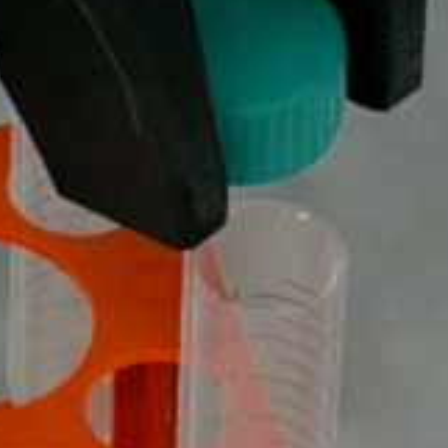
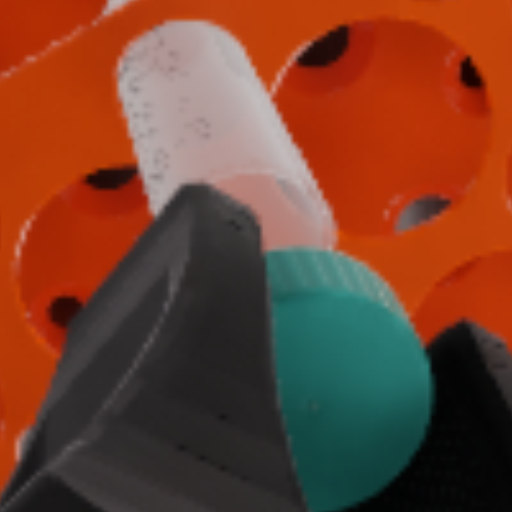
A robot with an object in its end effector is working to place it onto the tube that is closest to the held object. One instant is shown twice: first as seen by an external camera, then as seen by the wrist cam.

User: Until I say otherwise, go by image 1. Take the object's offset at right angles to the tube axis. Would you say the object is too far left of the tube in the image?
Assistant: Yes
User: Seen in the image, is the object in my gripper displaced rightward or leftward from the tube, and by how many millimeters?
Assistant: Leftward, 3.7 mm
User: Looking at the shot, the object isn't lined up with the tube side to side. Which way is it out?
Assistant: Left
